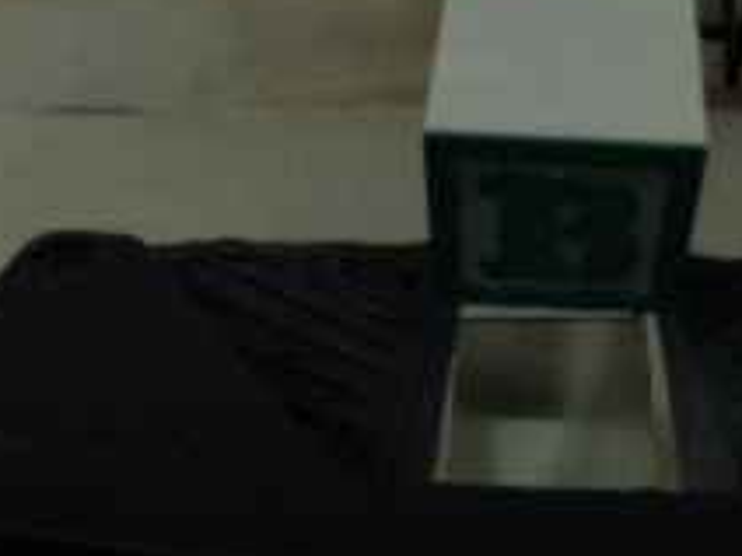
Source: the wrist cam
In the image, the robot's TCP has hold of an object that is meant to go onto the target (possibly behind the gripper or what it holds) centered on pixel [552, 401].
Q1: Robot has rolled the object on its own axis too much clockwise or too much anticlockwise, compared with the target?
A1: clockwise
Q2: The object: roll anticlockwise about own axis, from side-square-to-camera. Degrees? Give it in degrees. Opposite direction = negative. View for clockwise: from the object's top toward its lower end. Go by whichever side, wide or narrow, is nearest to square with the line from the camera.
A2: +0.9
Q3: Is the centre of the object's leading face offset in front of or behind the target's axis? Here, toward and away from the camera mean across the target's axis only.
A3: behind
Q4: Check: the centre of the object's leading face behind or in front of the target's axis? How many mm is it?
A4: behind, 9.5 mm
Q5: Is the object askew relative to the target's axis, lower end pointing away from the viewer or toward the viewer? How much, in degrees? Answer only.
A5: toward, 0.6 deg
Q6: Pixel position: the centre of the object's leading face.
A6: (559, 215)
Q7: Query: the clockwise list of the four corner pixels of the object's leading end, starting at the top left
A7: (456, 126), (667, 137), (675, 315), (434, 303)
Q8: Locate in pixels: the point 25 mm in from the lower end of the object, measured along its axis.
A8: (567, 71)
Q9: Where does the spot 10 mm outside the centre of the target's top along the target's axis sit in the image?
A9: (552, 364)
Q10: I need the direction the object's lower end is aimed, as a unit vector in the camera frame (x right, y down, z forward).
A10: [-0.02, 0.71, 0.71]
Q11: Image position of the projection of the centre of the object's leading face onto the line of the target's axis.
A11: (554, 274)
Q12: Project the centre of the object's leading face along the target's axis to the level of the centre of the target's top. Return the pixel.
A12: (555, 346)
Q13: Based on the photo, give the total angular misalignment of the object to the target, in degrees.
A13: 1.6 deg
